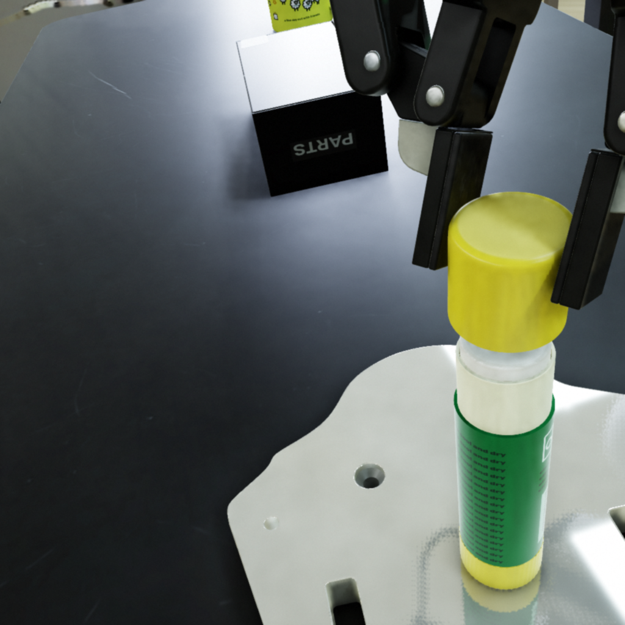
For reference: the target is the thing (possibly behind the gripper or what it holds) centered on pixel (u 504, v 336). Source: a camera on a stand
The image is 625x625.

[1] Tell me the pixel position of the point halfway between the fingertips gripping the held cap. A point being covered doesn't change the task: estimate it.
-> (502,288)
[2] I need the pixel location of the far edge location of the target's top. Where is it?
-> (505,308)
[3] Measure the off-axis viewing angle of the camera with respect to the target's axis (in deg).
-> 49
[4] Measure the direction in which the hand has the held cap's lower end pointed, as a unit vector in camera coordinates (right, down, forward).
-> [0.14, 0.72, 0.68]
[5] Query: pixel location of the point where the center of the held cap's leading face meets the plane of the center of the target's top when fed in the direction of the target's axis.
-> (505,331)
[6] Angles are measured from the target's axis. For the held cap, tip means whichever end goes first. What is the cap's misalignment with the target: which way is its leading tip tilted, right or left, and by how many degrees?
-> Left, 2 degrees
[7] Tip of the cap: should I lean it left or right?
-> Right.
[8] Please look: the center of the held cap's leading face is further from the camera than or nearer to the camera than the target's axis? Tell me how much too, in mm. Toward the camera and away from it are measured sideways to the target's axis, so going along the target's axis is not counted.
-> 2.4 mm further
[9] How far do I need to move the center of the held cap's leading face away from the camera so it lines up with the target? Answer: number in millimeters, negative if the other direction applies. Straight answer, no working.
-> -2.4
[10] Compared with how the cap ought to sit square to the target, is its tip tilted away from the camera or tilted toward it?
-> Away from the camera
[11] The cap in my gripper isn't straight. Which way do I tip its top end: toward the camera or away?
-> Away from the camera.
